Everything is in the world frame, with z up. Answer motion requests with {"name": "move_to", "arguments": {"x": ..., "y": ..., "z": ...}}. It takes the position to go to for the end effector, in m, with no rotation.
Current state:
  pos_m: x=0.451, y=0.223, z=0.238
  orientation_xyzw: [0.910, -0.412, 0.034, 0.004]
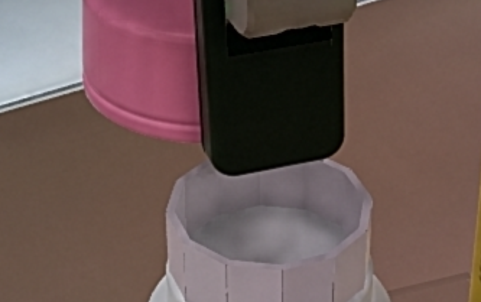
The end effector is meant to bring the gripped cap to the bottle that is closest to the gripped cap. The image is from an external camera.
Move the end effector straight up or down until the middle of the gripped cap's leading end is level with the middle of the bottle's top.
{"name": "move_to", "arguments": {"x": 0.451, "y": 0.223, "z": 0.225}}
